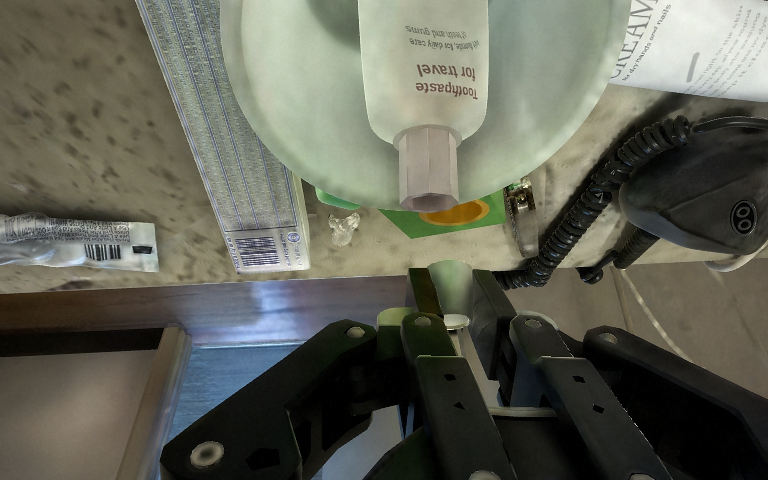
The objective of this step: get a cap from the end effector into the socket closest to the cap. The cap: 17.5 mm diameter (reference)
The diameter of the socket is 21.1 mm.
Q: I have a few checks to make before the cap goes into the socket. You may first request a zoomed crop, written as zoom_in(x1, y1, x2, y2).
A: zoom_in(350, 180, 540, 370)
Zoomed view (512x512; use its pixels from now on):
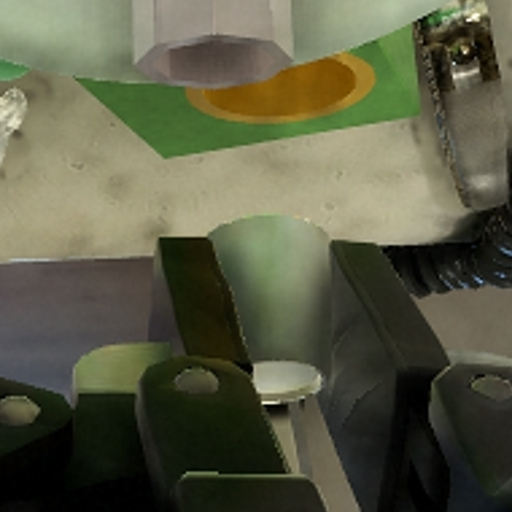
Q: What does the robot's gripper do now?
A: Swing the cap's rear end 12° farther from the camera, pivoting on its leading end. Move the cap 3.4 mm right. Then guide it straight in.
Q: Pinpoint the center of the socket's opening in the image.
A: [279, 87]
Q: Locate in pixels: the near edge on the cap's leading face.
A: [261, 211]
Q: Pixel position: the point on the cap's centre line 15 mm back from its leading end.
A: [271, 348]
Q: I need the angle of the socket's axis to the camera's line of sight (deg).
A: 66°
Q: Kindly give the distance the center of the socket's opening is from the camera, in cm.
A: 18.0 cm
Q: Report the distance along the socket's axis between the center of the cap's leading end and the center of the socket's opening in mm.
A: 22.6 mm
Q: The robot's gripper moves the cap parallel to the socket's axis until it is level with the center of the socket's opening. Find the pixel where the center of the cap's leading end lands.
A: [255, 90]
